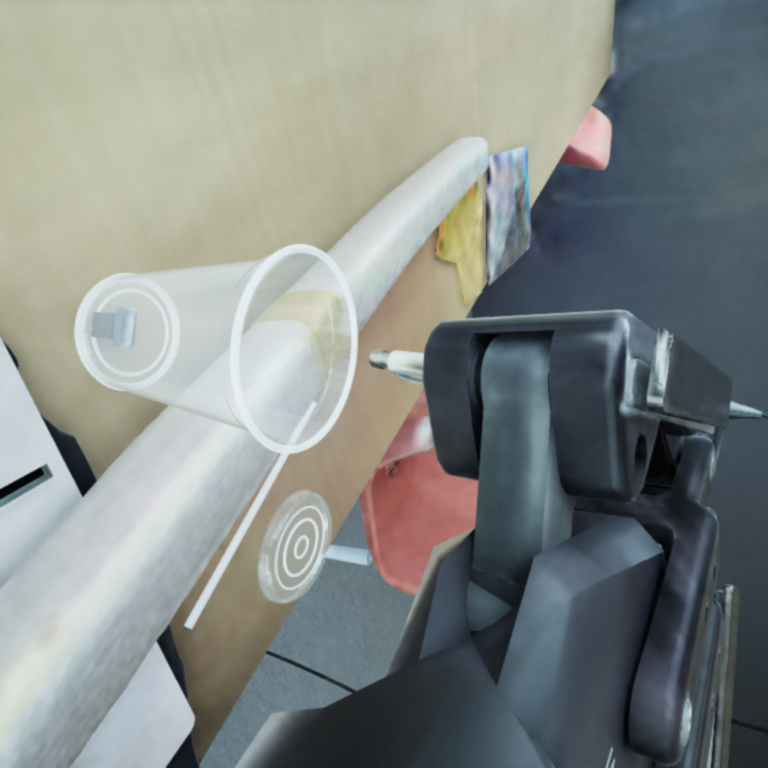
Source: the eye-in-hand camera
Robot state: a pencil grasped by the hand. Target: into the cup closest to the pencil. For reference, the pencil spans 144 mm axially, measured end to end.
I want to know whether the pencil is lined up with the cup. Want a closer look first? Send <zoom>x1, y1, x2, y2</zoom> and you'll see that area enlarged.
<zoom>90, 170, 490, 570</zoom>
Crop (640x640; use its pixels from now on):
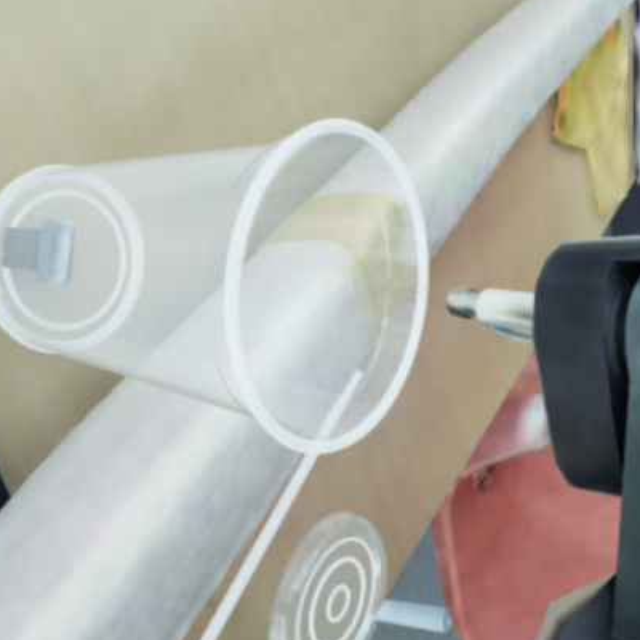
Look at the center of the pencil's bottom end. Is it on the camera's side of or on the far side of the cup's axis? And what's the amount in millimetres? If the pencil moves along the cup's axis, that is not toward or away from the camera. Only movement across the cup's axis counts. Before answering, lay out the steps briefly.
Leading end at (455, 301), cup at (348, 290)
Gap along the axis ≈ 30.2 mm
Pushed straight in, it lands at (363, 291)
Its miss has a component of 14.6 px away from the camera
Scale that way ≈ 1.98 px/mm
Offset = 14.6 / 1.98 = 7.4 mm
=> 7.4 mm to the far side
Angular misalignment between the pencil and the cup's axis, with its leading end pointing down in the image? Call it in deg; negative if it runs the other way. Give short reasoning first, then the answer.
Leading end at (455, 301)
20 mm back along its center line: (510, 309)
If it were straight, that would be at (522, 308)
The difference has a component of 1.9 px down in the image
At about 3.84 px/mm, that's 1.9 / 3.84 = 0.5 mm
Its tail end leans asin(0.5 / 20) = 1° that way, so its leading end points up in the image
=> -1
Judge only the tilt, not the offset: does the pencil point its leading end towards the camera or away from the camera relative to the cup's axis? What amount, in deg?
16° away
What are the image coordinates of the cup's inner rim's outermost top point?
(363, 136)
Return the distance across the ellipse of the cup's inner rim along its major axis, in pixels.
309
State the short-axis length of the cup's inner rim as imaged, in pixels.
179
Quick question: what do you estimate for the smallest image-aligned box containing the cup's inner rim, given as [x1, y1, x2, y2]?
[243, 133, 424, 441]
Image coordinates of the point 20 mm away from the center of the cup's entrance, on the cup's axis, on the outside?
(409, 296)
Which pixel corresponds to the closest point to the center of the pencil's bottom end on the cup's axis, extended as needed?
(442, 300)
